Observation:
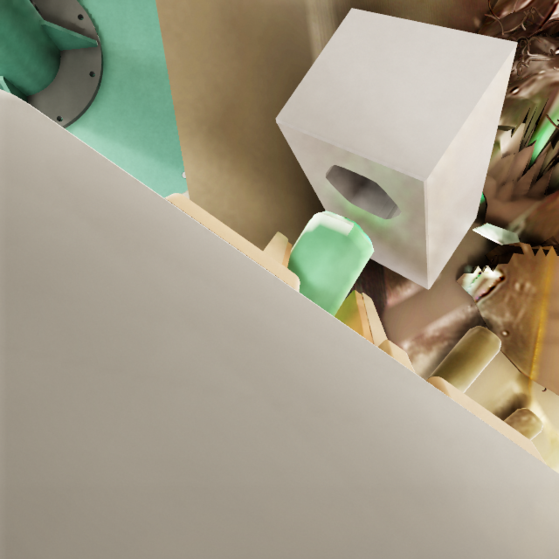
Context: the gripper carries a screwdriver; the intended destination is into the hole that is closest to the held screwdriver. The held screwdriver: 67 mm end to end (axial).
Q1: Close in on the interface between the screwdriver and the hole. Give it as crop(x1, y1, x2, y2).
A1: crop(230, 110, 430, 310)
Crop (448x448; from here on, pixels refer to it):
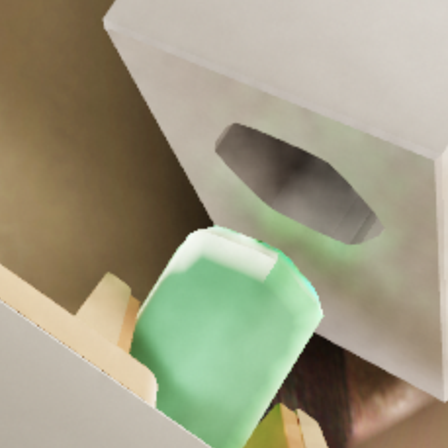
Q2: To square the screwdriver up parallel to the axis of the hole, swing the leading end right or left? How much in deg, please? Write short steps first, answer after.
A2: Leading end at (258, 266)
20 mm back along its center line: (189, 375)
If it were straight, that would be at (183, 377)
The difference has a component of 4.0 px right
At about 6.87 px/mm, that's 4.0 / 6.87 = 0.6 mm
Its tail end leans asin(0.6 / 20) = 2° that way, so its leading end points left
=> Right, 2 deg
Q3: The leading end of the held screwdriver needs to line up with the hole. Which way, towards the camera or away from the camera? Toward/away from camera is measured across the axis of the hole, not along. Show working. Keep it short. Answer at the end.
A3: Leading end at (258, 266), hole at (295, 187)
Gap along the axis ≈ 6.2 mm
Pushed straight in, it lands at (281, 231)
Its miss has a component of 44.5 px away from the camera
Scale that way ≈ 2.27 px/mm
Offset = 44.5 / 2.27 = 19.6 mm
=> Towards
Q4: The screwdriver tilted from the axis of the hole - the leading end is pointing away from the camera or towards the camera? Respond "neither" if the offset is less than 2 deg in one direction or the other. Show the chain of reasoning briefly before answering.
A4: If it were straight, the screwdriver would be seen about 76° from end-on
It's seen about 66° from end-on
Its tail end leans 76 - 66 = 10° towards the camera, so its leading end points away from the camera
=> Away
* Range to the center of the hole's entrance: 11.6 cm
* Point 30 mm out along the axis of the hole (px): (164, 383)
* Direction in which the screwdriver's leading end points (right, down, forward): [0.53, -0.82, 0.23]
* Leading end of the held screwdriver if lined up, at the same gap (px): (268, 227)
